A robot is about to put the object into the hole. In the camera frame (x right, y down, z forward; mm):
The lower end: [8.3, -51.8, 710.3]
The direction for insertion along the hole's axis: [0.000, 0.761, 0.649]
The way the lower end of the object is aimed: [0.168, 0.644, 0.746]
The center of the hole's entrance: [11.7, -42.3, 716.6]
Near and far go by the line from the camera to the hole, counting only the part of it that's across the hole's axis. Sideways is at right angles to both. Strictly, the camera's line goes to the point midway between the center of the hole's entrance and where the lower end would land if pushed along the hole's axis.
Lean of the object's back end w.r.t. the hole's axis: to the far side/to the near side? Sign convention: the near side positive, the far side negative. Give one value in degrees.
9

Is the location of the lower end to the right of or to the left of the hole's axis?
left

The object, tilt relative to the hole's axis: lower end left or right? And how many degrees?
right, 10°

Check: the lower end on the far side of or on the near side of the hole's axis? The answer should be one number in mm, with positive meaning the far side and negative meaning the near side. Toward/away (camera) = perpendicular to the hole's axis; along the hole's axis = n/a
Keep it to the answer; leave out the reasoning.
1.3
